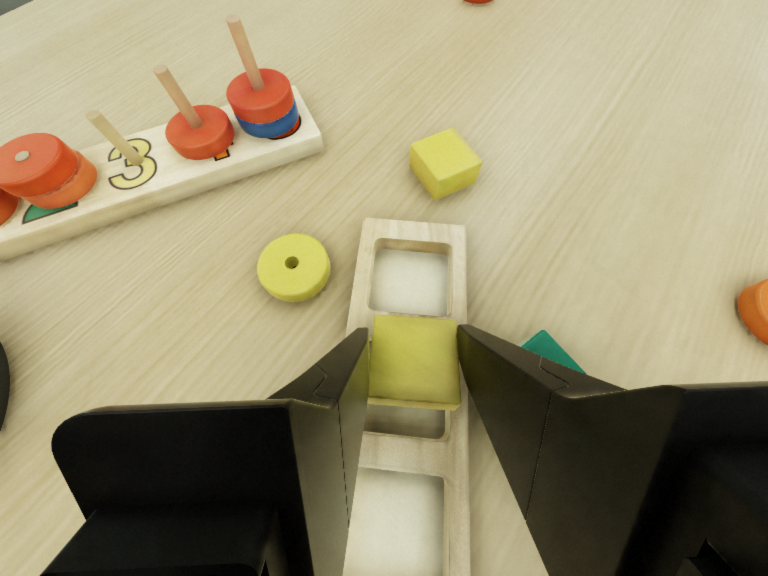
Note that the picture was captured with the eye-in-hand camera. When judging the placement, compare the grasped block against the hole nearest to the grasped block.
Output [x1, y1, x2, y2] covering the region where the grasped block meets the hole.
[280, 220, 550, 490]
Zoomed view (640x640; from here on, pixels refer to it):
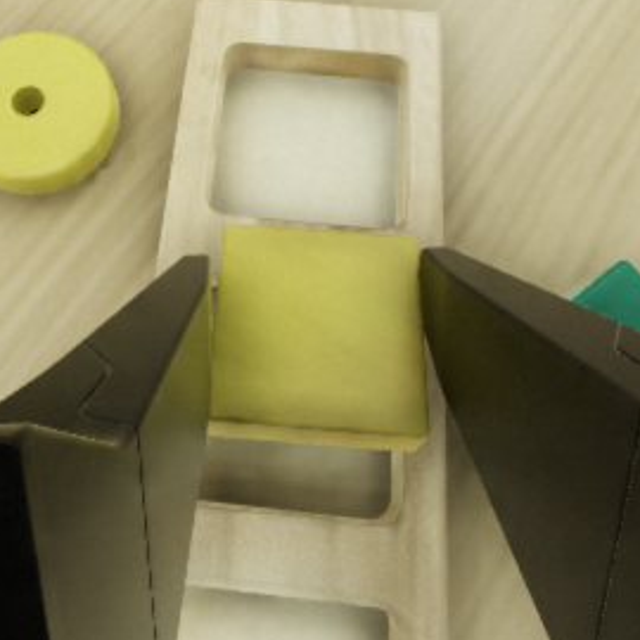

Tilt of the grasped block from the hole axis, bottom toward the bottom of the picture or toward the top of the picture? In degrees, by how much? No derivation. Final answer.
down, 11°

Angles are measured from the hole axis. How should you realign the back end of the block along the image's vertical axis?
Tilt it down

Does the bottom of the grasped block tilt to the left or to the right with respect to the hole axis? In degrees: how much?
left, 1°

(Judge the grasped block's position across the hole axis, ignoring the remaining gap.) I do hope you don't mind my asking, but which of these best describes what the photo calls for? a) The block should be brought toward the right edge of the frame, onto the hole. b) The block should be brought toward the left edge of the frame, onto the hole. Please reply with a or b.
b

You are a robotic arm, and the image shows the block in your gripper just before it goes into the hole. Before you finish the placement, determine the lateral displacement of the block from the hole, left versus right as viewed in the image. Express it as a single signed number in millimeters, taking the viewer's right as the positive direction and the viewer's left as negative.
+3 mm

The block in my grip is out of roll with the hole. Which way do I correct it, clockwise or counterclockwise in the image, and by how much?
Clockwise, by 2°.

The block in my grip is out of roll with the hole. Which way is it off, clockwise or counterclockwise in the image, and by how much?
Counterclockwise, by 2°.

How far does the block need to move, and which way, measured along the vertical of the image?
6 mm toward the bottom

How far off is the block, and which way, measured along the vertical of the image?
6 mm toward the top

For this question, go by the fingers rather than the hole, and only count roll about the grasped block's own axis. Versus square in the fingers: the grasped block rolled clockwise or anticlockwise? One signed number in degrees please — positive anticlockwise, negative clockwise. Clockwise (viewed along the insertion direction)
-6
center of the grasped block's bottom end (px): [312, 344]
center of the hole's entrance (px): [291, 390]
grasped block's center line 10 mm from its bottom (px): [318, 321]
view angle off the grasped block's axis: 20°
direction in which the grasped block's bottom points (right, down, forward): [-0.01, 0.56, 0.83]
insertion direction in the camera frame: [0.02, 0.39, 0.92]

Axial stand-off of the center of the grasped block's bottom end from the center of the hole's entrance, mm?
Unclear when looking along the axis: probably 6 to 20 mm. A look from the side would help.
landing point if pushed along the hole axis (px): [308, 354]
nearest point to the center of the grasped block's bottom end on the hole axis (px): [294, 383]
